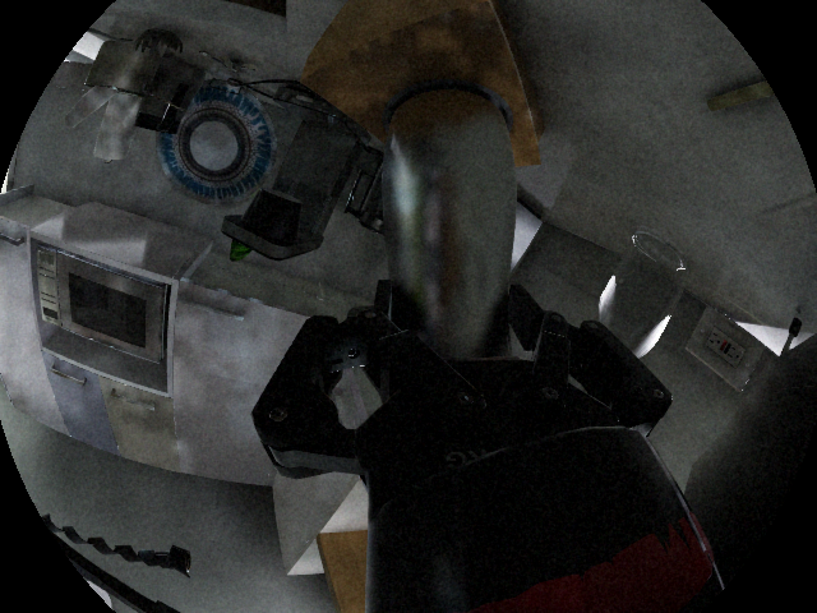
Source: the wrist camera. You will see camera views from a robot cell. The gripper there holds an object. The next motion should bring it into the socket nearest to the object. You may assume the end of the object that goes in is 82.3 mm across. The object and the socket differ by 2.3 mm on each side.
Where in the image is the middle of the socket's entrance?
(447,123)
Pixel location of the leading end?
(448,124)
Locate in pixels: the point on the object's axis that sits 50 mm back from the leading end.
(449,185)
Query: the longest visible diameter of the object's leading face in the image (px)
110 px
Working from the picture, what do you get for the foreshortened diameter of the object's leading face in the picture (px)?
63 px
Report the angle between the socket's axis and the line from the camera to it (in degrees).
53 deg
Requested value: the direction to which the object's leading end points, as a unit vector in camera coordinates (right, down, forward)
[0.03, -1.00, 0.02]
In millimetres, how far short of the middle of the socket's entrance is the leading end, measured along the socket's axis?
5.7 mm
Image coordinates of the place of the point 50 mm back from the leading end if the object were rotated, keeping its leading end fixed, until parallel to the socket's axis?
(449,185)
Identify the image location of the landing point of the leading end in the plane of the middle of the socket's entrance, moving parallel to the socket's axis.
(448,118)
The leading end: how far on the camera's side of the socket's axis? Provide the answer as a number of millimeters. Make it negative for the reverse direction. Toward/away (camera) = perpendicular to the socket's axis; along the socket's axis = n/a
6.5
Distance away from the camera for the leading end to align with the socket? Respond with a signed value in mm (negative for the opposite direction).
6.5
